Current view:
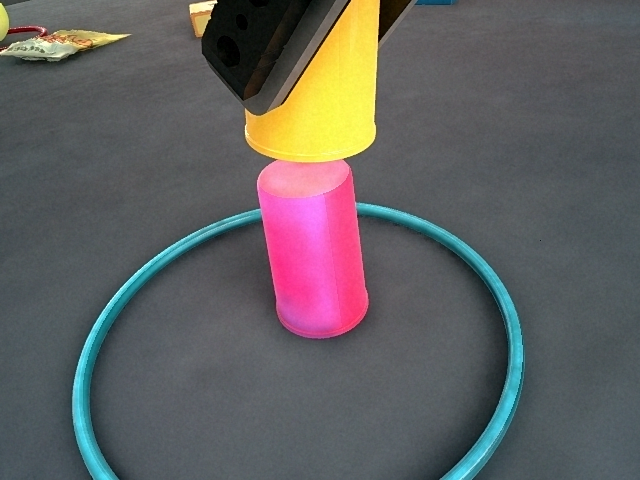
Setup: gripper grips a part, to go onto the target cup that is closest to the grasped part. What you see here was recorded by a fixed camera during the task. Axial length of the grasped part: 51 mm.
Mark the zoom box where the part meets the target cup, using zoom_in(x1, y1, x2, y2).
zoom_in(230, 50, 410, 230)
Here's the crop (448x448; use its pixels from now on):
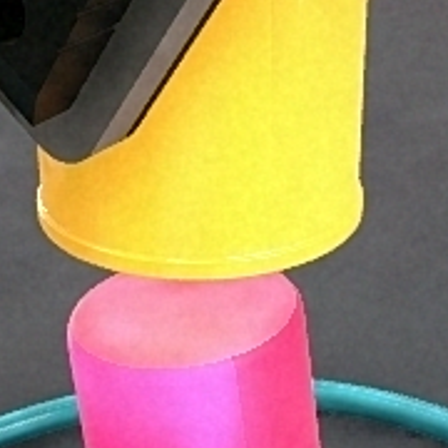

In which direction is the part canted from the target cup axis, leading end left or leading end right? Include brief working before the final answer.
Leading end at (200, 205)
10 mm back along its center line: (198, 121)
If it were straight, that would be at (189, 121)
The difference has a component of 9.2 px right
At about 9.03 px/mm, that's 9.2 / 9.03 = 1.0 mm
Its upper end leans asin(1.0 / 10) = 6° that way, so its leading end points left
=> Left

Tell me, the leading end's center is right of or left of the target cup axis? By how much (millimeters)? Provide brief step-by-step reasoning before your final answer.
Leading end at (200, 205), target cup at (182, 302)
Gap along the axis ≈ 10.0 mm
Pushed straight on, it lands at (210, 282)
Its miss has a component of 30.7 px right
Scale that way ≈ 8.38 px/mm
Offset = 30.7 / 8.38 = 3.7 mm
=> 3.7 mm right

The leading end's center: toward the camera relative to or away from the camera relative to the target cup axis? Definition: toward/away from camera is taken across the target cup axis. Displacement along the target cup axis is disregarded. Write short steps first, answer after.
Leading end at (200, 205), target cup at (182, 302)
Gap along the axis ≈ 10.0 mm
Pushed straight on, it lands at (210, 282)
Its miss has a component of 16.3 px away from the camera
Scale that way ≈ 3.99 px/mm
Offset = 16.3 / 3.99 = 4.1 mm
=> Away
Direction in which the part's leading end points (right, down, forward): [0.01, 0.80, 0.60]
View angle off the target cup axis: 61 degrees
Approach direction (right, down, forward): [0.11, 0.79, 0.60]
